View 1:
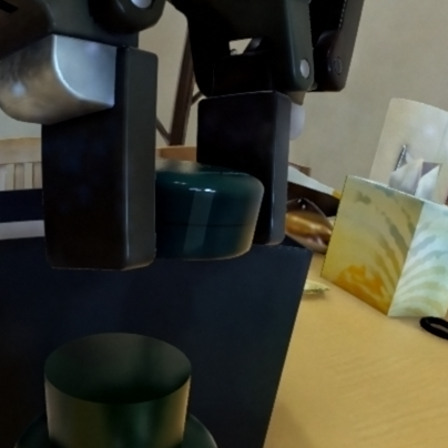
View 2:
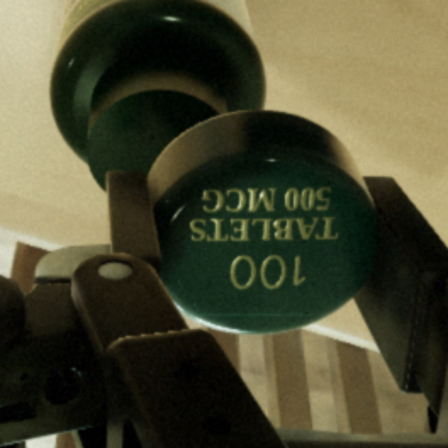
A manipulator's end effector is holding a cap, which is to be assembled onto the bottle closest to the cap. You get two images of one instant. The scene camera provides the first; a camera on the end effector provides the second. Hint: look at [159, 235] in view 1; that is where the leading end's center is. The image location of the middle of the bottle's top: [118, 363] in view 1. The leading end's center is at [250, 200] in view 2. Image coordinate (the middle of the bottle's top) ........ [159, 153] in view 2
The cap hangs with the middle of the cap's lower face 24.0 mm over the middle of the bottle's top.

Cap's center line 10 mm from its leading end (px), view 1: [165, 190]
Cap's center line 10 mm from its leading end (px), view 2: [257, 234]
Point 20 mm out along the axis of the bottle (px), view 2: [162, 209]
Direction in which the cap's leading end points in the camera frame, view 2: [0.08, -0.52, 0.85]
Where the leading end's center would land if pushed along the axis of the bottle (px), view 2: [237, 132]
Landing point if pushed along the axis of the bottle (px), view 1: [148, 333]
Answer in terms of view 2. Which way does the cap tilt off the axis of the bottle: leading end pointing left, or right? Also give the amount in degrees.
0°
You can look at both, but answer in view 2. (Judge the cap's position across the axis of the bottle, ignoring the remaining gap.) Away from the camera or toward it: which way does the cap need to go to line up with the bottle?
away
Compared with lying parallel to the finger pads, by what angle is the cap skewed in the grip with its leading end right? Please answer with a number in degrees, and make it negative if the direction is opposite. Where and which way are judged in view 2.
2
